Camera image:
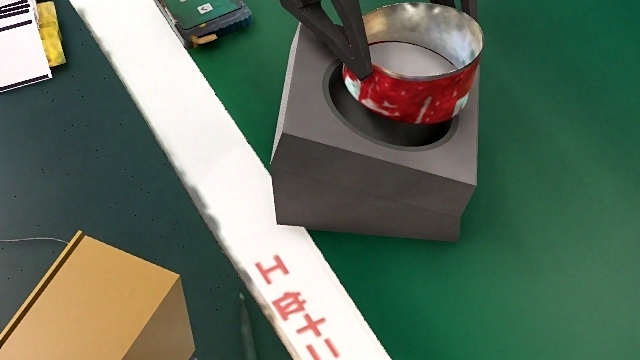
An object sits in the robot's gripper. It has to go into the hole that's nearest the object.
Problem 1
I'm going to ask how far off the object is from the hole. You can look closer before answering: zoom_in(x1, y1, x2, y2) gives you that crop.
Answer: zoom_in(200, 0, 500, 300)
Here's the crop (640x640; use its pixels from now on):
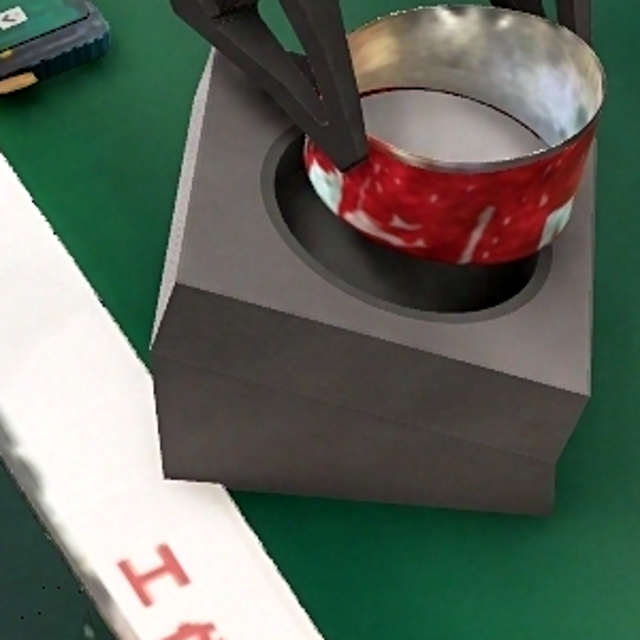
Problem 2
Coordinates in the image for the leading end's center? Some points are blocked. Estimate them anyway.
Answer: (438, 176)
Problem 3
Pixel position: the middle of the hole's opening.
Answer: (407, 213)
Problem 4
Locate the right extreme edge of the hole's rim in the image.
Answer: (536, 268)
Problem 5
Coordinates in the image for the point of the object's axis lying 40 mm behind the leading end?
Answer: (466, 74)
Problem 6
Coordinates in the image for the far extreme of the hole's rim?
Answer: (441, 135)
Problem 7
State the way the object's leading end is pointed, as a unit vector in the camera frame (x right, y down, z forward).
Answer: [-0.17, 0.72, 0.68]
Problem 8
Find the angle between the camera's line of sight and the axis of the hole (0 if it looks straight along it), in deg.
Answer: 51 degrees
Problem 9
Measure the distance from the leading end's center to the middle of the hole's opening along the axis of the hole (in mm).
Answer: 6.6 mm
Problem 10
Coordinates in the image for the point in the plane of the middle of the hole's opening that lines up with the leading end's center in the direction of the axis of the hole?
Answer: (431, 191)
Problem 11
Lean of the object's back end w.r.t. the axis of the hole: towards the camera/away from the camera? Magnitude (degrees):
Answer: 0 degrees
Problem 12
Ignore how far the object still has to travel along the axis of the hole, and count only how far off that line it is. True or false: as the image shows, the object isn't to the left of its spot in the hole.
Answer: True
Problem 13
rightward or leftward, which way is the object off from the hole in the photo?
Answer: rightward
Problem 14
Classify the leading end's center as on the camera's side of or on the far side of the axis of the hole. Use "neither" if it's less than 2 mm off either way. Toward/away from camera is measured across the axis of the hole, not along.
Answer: Far side
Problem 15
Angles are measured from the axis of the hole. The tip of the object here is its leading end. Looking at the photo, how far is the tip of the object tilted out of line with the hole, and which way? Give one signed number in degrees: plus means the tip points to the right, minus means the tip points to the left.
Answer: 6°
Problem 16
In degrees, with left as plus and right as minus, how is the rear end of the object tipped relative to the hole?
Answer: +6°
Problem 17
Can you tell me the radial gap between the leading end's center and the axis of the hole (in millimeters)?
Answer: 15.2 mm
